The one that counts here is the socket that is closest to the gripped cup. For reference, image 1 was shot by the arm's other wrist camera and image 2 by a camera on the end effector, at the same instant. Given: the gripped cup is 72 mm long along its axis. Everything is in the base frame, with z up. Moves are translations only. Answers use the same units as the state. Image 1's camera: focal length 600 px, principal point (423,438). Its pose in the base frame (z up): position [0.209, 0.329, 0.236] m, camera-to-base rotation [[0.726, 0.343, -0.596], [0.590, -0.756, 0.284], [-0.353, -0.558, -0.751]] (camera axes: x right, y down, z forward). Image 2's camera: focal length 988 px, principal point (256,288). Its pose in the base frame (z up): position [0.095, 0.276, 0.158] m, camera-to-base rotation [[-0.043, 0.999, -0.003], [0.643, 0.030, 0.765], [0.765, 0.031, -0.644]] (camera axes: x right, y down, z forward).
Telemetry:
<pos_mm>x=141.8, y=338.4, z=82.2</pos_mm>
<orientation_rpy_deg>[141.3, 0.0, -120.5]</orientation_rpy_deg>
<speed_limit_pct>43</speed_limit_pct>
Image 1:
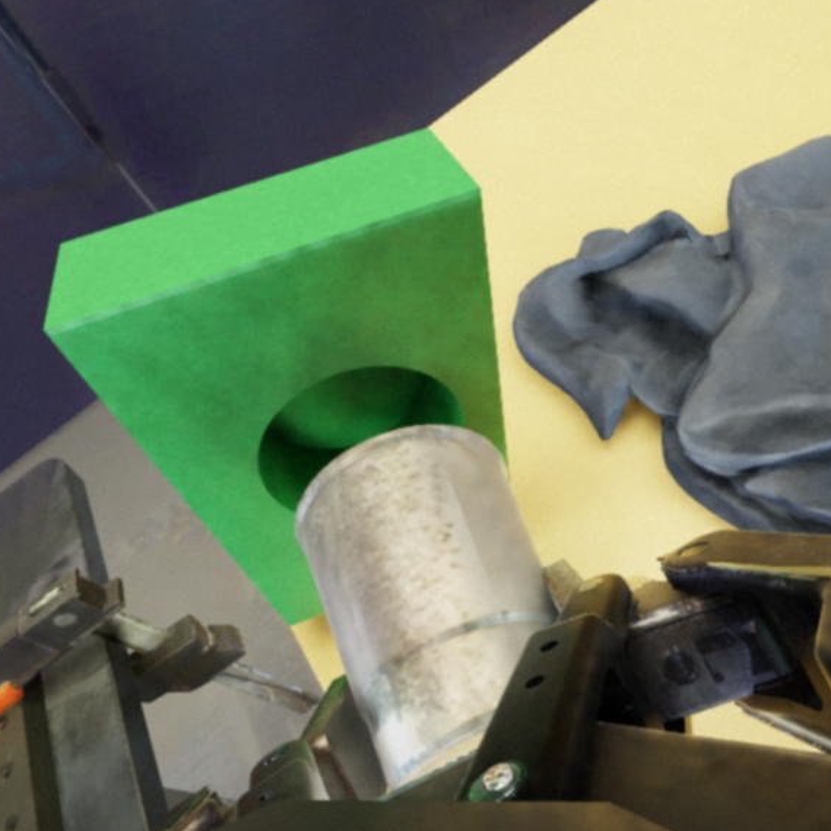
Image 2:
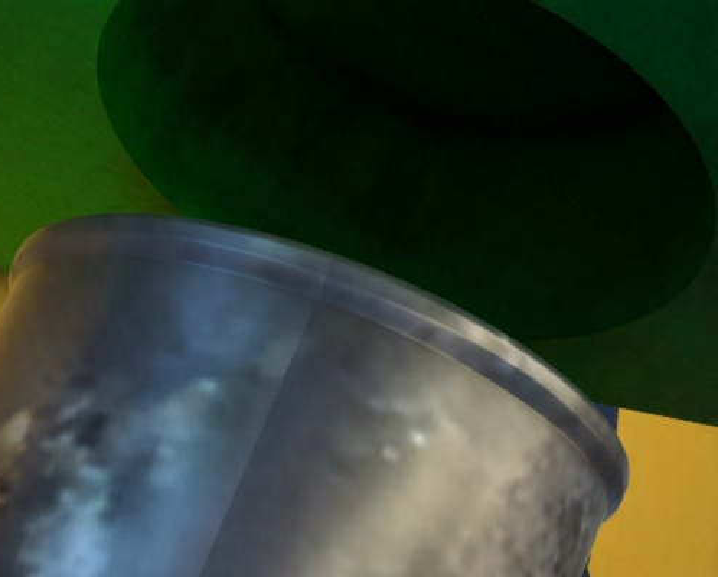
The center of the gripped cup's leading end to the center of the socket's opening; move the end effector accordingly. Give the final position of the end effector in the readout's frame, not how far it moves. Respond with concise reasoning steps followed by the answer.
Now at x=141.8, y=338.4, z=82.2
Move by x=-22.9, y=8.3, z=2.9
x: 141.8 - 22.9 = 118.9
y: 338.4 + 8.3 = 346.7
z: 82.2 + 2.9 = 85.1
Answer: x=118.9, y=346.7, z=85.1
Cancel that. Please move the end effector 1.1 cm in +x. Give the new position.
x=152.8, y=338.4, z=82.2
